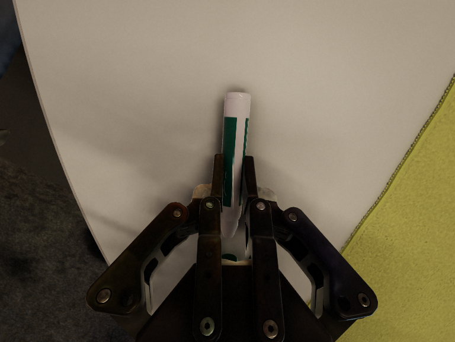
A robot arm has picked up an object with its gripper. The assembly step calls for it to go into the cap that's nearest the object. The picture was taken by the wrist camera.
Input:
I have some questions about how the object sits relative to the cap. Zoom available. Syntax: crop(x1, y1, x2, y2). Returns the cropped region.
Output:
crop(180, 160, 300, 280)
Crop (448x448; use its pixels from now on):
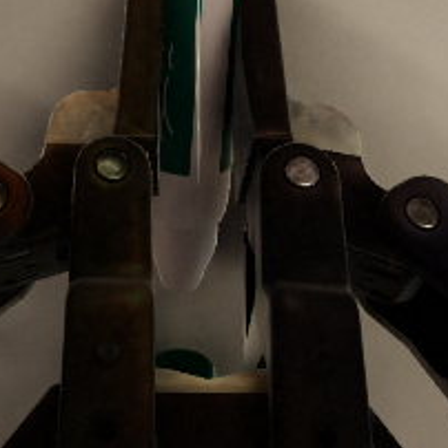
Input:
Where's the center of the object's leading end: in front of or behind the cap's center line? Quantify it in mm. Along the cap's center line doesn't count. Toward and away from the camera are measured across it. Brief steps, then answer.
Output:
Leading end at [179, 282], cap at [179, 369]
Gap along the axis ≈ 22.5 mm
Pushed straight in, it lands at [179, 374]
Its miss has a component of 4.5 px toward the viewer
Scale that way ≈ 2.82 px/mm
Offset = 4.5 / 2.82 = 1.6 mm
Final answer: In front, 1.6 mm
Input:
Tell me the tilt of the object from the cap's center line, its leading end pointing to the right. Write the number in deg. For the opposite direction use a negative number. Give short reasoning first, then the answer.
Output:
Leading end at [179, 282]
50 mm back along its center line: [195, 59]
If it were straight, that would be at [180, 58]
The difference has a component of 14.5 px to the right
At about 4.98 px/mm, that's 14.5 / 4.98 = 2.9 mm
Its back end leans asin(2.9 / 50) = 3° that way, so its leading end points to the left
Final answer: -3
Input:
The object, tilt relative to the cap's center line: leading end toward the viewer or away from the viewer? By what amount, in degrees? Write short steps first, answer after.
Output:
If it were straight, the object would be seen about 60° from end-on
It's seen about 59° from end-on
Its back end leans 60 - 59 = 1° toward the viewer, so its leading end points away from the viewer
Final answer: Away, 1°
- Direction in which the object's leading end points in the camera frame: [-0.06, 0.97, 0.24]
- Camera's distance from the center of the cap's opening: 19.2 cm
